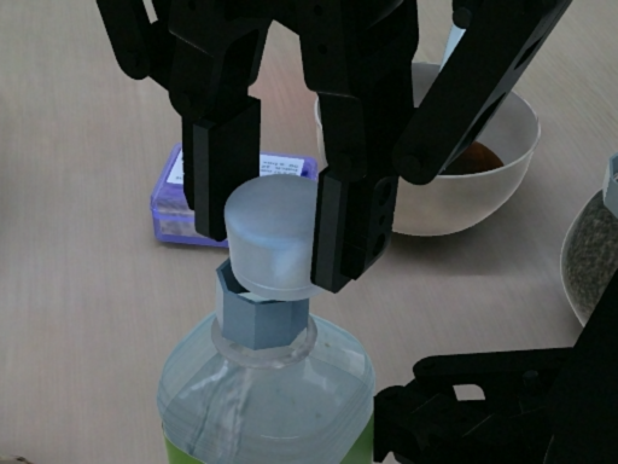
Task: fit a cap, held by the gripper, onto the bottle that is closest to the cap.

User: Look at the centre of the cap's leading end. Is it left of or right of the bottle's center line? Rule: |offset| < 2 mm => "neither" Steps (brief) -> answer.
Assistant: Bottom at (287, 262), bottle at (263, 275)
Gap along the axis ≈ 6.1 mm
Pushed straight on, it lands at (286, 279)
Its miss has a component of 23.2 px right
Scale that way ≈ 3.46 px/mm
Offset = 23.2 / 3.46 = 6.7 mm
Answer: Right

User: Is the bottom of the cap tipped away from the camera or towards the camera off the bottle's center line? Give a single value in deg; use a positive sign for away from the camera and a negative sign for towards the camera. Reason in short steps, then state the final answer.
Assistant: If it were straight, the cap would be seen about 52° from end-on
It's seen about 48° from end-on
Its top leans 52 - 48 = 4° towards the camera, so its bottom points away from the camera
Answer: +4

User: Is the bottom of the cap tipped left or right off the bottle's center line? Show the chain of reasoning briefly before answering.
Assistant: Bottom at (287, 262)
20 mm back along its center line: (286, 208)
If it were straight, that would be at (290, 204)
The difference has a component of 4.1 px left
At about 3.65 px/mm, that's 4.1 / 3.65 = 1.1 mm
Its top leans asin(1.1 / 20) = 3° that way, so its bottom points right
Answer: Right
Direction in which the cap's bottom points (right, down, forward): [0.00, 0.76, 0.65]
